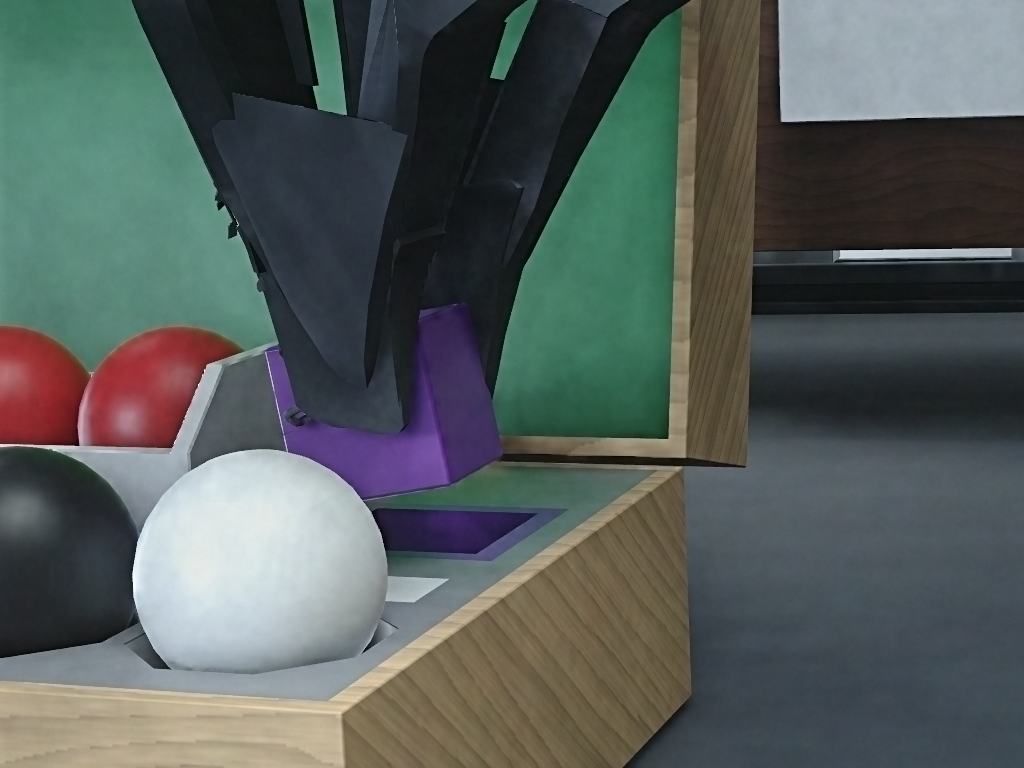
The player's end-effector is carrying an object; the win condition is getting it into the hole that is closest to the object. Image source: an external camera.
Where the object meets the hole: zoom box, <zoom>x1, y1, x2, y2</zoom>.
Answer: <zoom>70, 198, 640, 768</zoom>
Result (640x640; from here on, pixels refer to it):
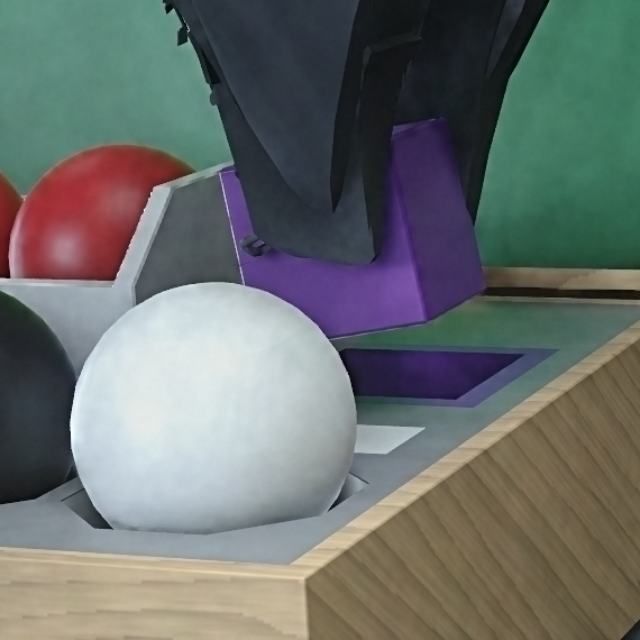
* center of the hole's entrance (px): (398, 372)
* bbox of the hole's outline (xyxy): [263, 347, 527, 400]
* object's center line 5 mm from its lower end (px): (366, 280)
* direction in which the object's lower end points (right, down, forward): [0.20, 0.98, 0.08]
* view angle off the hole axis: 77°
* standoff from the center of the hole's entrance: 9 mm
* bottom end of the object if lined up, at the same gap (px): (394, 300)
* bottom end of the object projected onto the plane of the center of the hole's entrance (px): (379, 396)
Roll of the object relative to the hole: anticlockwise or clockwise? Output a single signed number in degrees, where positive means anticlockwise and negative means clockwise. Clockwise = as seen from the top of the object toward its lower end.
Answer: 3
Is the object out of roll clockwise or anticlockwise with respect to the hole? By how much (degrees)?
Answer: anticlockwise, 3°
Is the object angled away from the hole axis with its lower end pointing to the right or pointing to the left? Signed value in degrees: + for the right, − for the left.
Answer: 9
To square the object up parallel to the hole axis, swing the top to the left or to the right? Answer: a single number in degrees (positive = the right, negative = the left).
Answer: 9
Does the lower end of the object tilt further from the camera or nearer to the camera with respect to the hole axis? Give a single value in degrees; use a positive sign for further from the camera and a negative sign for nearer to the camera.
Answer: -5
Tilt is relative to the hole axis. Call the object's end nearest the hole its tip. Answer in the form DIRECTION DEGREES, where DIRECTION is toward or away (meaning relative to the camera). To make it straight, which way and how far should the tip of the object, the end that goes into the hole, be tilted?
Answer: away 5
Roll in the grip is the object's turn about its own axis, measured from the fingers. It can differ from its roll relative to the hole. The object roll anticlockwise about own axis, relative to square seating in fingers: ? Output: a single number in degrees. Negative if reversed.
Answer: 7
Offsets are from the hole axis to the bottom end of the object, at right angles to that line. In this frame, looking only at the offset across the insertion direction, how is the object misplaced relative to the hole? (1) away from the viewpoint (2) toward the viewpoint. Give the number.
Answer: 2
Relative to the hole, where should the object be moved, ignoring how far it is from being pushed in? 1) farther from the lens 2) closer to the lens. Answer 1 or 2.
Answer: 1
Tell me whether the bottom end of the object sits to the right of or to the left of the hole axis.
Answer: left
